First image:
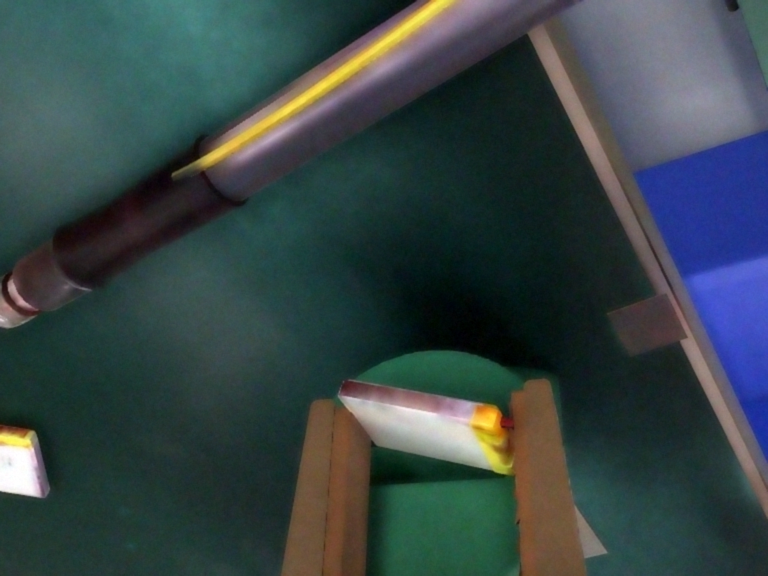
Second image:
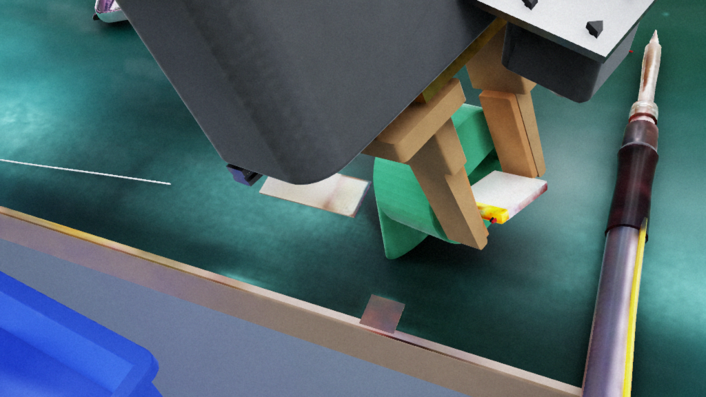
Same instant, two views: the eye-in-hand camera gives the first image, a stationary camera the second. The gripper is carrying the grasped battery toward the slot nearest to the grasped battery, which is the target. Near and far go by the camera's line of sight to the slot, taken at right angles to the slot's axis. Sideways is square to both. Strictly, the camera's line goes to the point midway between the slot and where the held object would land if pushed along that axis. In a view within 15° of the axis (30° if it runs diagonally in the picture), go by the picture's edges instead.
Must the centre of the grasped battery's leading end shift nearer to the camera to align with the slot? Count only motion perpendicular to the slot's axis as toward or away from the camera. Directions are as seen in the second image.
no
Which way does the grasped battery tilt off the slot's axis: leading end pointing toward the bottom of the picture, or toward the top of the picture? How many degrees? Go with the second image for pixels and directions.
down, 1 deg
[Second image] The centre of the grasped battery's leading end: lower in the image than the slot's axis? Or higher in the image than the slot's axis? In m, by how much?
lower, 0.004 m
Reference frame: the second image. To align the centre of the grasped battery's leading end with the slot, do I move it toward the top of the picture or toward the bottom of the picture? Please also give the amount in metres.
up, 0.004 m
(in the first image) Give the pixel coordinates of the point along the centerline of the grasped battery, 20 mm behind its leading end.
(420, 398)
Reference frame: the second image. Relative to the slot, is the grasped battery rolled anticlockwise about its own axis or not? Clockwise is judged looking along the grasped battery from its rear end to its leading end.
no
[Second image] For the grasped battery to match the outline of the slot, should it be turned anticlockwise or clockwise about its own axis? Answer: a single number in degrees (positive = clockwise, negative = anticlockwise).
-17
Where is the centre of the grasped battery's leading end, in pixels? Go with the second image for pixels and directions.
(471, 189)
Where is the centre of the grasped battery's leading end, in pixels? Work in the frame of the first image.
(445, 452)
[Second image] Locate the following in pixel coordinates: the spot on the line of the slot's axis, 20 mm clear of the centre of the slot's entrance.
(524, 193)
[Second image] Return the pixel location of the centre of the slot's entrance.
(475, 178)
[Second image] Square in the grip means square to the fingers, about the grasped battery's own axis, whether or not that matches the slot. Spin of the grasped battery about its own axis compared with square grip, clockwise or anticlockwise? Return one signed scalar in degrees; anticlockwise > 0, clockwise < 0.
-17
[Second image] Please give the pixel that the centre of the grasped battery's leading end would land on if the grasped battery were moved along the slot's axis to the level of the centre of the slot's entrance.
(470, 188)
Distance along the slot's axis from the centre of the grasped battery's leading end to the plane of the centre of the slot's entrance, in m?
0.000 m
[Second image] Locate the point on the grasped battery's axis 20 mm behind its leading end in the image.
(520, 204)
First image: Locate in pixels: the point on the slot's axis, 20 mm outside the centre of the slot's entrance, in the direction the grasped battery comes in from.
(398, 410)
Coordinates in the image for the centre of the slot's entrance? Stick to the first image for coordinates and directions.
(424, 462)
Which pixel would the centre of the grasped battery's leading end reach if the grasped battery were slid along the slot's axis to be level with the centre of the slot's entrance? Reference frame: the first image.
(446, 453)
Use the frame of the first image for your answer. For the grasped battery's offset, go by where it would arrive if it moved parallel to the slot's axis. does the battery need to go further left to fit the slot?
yes
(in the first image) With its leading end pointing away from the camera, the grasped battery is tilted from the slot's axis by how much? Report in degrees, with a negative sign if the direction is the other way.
-1
